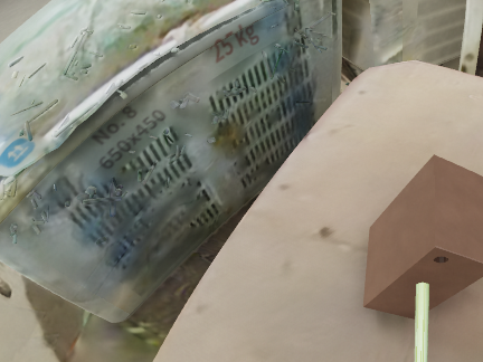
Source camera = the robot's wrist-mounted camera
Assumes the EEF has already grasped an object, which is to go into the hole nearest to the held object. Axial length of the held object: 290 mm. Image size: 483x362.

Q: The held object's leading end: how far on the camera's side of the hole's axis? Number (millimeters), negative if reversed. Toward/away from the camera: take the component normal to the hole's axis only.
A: 1
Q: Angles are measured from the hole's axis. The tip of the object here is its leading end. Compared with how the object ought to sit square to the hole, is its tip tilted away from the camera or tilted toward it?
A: Toward it
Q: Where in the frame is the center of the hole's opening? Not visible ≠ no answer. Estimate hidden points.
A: (441, 259)
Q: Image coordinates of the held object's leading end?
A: (422, 282)
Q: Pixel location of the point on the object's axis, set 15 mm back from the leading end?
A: (421, 321)
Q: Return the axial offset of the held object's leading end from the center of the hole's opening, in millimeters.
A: 10
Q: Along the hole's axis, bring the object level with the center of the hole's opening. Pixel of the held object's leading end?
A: (422, 259)
